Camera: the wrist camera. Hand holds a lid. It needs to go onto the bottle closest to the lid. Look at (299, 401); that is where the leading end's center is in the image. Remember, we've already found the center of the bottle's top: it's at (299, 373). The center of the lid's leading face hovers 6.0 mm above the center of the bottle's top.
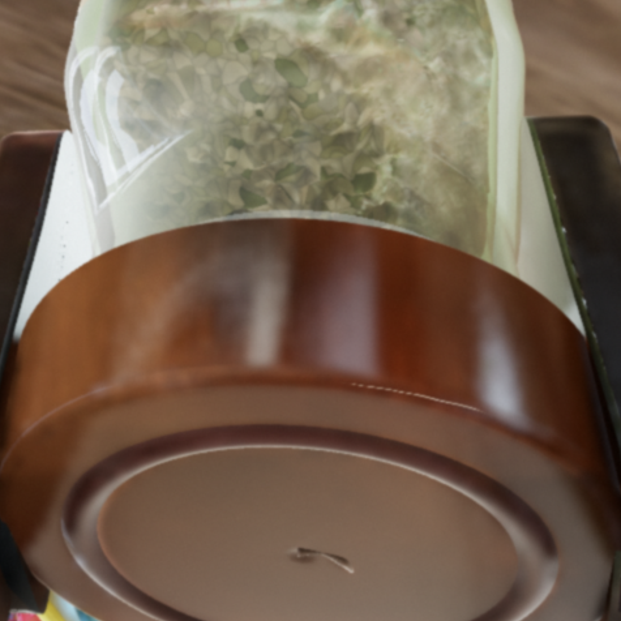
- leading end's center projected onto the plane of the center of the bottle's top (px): (298, 340)

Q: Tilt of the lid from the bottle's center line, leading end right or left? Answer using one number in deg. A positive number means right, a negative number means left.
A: 0

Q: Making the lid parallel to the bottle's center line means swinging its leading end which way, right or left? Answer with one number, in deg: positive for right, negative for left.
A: 0
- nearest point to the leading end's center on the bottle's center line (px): (299, 434)

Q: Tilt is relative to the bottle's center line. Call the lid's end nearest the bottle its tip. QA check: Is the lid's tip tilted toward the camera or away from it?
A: The tip is tilted 5° toward the camera.

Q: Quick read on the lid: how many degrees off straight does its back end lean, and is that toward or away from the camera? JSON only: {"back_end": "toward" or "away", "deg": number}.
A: {"back_end": "away", "deg": 5}
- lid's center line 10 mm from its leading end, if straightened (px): (300, 519)
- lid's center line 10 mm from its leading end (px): (300, 526)
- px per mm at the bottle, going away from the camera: 7.6
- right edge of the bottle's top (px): (539, 383)

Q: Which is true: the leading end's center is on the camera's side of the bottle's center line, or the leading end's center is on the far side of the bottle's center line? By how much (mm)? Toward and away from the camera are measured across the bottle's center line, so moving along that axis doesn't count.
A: 4 mm to the camera's side

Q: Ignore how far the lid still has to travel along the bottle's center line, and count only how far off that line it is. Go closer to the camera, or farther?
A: Farther.
